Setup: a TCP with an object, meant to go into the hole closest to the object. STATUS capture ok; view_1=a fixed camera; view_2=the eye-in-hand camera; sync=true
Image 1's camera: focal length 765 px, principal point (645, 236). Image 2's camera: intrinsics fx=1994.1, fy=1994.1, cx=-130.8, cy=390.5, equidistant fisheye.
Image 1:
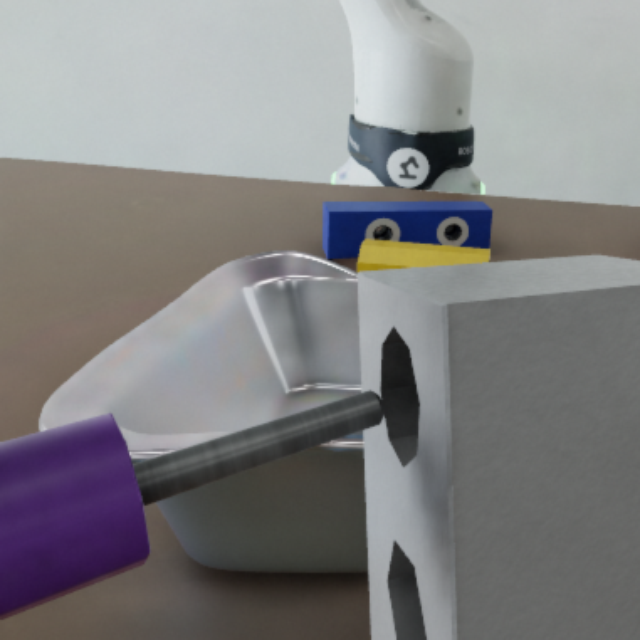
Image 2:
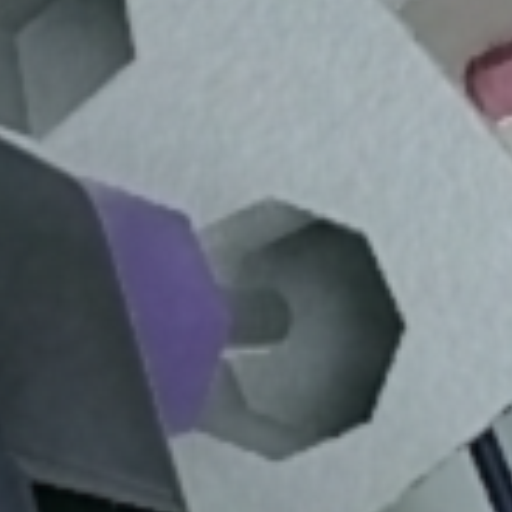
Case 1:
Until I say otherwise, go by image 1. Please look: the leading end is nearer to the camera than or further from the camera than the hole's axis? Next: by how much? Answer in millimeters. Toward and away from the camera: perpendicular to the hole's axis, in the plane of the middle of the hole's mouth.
0 mm
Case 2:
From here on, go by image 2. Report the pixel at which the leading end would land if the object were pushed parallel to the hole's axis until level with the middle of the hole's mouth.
(268, 318)
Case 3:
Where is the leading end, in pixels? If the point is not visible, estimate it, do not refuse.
(262, 318)
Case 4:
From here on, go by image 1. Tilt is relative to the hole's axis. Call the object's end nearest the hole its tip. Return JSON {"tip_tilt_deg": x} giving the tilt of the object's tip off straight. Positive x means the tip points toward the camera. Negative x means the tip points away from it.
{"tip_tilt_deg": -7.5}
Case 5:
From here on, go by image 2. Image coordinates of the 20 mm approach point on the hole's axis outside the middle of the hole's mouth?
(239, 329)
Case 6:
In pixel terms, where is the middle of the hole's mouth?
(274, 329)
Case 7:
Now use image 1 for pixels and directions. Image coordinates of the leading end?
(378, 406)
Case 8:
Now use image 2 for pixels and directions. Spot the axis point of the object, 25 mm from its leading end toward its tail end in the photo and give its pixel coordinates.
(154, 322)
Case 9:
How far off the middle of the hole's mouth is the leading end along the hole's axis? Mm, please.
3 mm
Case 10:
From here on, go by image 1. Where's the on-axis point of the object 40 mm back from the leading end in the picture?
(94, 499)
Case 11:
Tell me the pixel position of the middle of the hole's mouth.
(398, 396)
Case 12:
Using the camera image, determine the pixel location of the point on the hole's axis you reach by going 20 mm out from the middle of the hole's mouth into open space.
(270, 417)
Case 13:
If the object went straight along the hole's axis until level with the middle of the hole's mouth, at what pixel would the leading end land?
(398, 402)
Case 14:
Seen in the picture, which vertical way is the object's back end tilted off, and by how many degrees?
Down, 8.8°
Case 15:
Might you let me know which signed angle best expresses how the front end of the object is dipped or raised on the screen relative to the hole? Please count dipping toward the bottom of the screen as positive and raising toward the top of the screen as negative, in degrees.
-8.8°
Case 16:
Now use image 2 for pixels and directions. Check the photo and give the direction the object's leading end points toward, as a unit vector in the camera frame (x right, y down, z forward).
[0.52, -0.05, 0.85]
